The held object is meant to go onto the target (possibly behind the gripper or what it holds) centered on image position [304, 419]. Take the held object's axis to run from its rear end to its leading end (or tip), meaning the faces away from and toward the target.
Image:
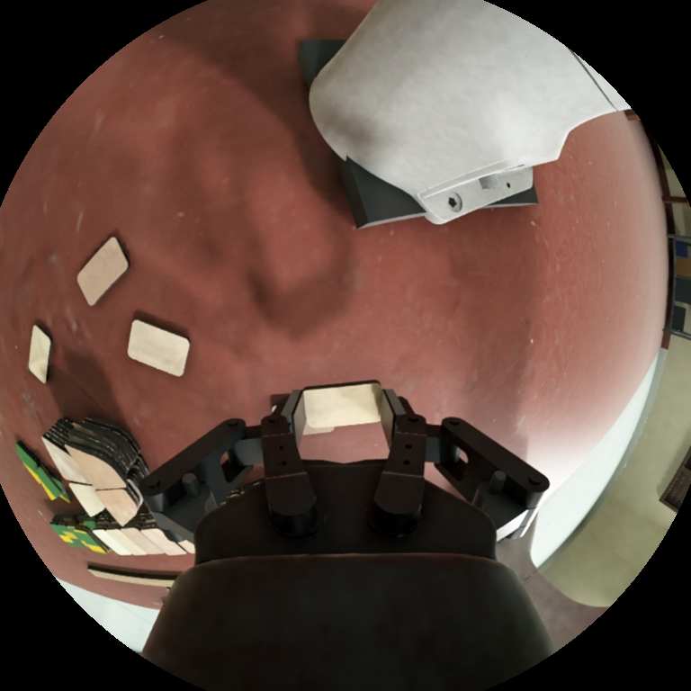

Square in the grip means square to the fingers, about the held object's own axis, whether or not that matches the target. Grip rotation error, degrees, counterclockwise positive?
+6.4°

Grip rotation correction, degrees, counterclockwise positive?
-6.4°

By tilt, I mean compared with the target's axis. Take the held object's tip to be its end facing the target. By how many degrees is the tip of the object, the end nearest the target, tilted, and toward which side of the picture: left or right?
16.6° to the right

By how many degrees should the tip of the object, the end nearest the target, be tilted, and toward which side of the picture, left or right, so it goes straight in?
16.6° to the left

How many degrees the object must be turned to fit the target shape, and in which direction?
8.8° clockwise

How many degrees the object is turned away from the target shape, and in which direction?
8.8° counterclockwise

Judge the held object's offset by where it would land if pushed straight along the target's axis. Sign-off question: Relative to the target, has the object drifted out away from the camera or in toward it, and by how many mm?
In toward the camera, 21 mm

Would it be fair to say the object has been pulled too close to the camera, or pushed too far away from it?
pulled

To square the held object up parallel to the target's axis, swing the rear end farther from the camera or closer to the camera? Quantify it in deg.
closer, 1.6°

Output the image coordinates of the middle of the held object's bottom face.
(343, 402)

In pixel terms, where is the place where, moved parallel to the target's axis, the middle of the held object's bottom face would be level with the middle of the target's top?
(330, 382)

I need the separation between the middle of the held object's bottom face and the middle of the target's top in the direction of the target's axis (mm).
34 mm

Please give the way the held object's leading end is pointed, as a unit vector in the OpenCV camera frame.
[-0.01, -0.37, 0.93]

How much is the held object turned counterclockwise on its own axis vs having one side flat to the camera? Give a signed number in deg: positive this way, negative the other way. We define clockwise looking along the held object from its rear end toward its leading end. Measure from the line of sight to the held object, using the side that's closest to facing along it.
6.1

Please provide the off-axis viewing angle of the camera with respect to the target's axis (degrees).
31.9°

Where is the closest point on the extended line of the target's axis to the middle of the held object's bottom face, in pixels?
(311, 445)

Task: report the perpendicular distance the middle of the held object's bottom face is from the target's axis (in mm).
36 mm
